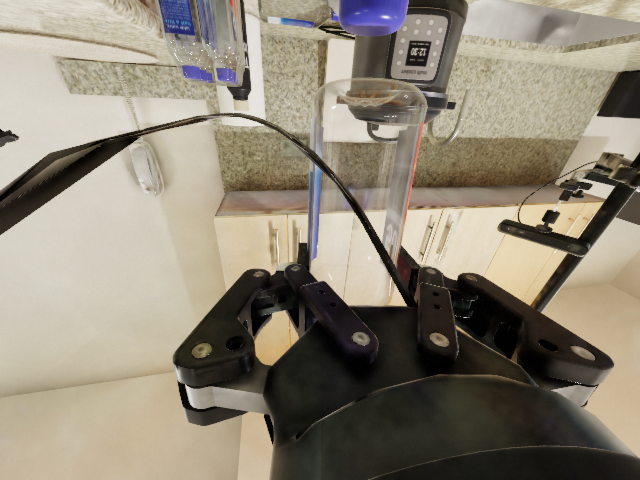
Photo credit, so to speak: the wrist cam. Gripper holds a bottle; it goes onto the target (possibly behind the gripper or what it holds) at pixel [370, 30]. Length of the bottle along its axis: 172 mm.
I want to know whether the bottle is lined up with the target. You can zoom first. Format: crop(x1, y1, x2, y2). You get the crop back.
crop(210, 0, 550, 340)
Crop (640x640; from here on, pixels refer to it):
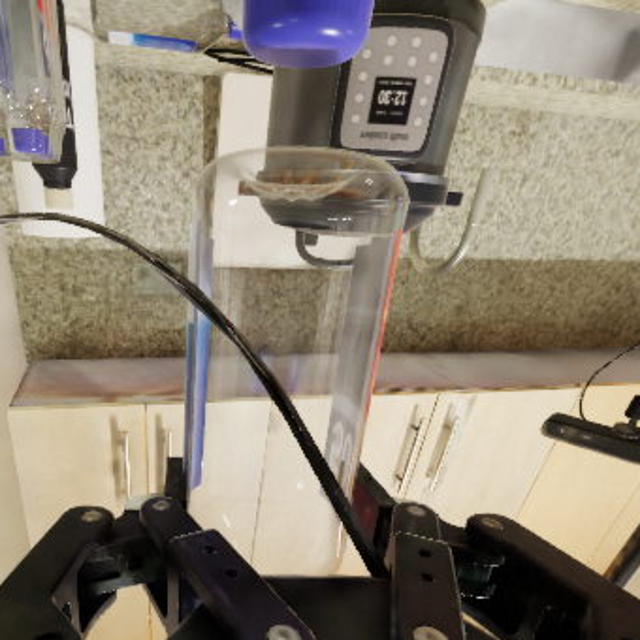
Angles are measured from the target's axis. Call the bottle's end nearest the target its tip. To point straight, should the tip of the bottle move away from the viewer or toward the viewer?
toward
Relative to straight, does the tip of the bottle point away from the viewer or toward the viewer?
away
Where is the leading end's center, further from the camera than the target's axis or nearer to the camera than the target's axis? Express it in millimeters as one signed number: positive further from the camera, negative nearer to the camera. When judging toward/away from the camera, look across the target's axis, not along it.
+13.2
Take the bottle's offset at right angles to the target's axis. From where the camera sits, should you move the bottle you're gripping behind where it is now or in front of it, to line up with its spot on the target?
In front
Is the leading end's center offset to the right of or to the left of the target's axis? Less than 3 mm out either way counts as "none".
none
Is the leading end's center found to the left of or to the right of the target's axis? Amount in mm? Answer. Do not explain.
right, 2.3 mm
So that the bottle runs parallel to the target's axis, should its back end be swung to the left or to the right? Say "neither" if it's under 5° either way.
neither
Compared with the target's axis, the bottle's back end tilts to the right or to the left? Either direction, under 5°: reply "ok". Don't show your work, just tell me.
ok
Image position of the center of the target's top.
(301, 57)
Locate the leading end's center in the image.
(296, 169)
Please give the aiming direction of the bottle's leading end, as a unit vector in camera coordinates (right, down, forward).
[0.05, -0.94, -0.35]
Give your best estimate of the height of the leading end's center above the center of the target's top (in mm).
22.9 mm
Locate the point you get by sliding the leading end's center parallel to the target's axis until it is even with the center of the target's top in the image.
(308, 70)
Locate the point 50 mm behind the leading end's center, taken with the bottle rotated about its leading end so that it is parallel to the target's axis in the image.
(275, 333)
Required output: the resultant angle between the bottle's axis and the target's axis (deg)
10°
